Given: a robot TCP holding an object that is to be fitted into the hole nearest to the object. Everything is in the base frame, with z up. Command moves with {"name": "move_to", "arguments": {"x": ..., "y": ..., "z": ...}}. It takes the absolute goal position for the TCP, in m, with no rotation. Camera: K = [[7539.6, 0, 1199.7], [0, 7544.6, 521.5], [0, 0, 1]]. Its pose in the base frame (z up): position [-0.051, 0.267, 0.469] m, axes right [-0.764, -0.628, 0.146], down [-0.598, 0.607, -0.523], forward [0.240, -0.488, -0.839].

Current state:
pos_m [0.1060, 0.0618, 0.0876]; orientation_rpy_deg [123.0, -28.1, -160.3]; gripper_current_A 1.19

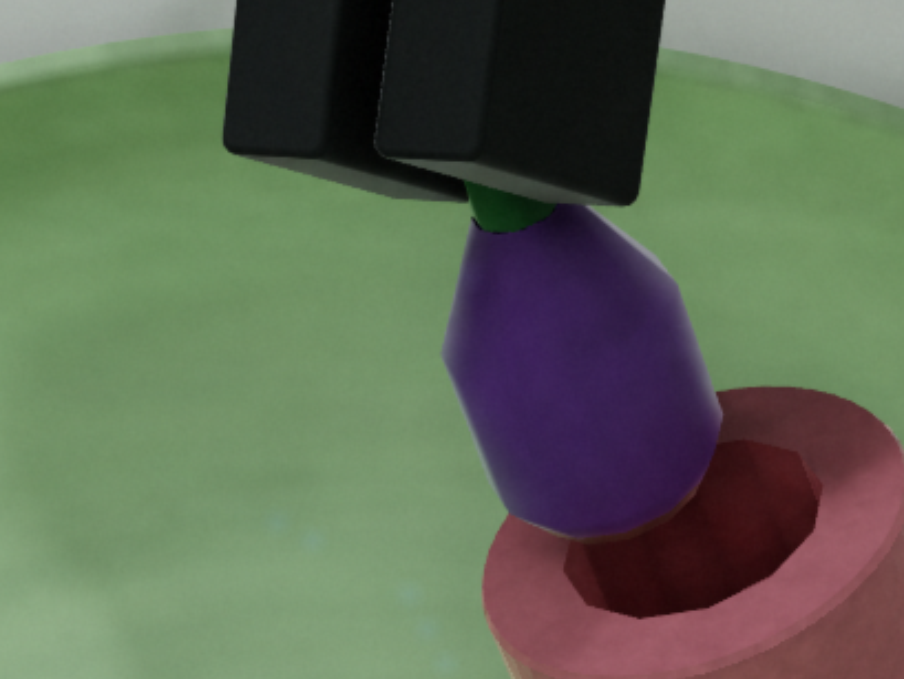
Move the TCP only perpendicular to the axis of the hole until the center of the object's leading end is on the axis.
{"name": "move_to", "arguments": {"x": 0.1029, "y": 0.0602, "z": 0.0895}}
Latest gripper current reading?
1.19 A
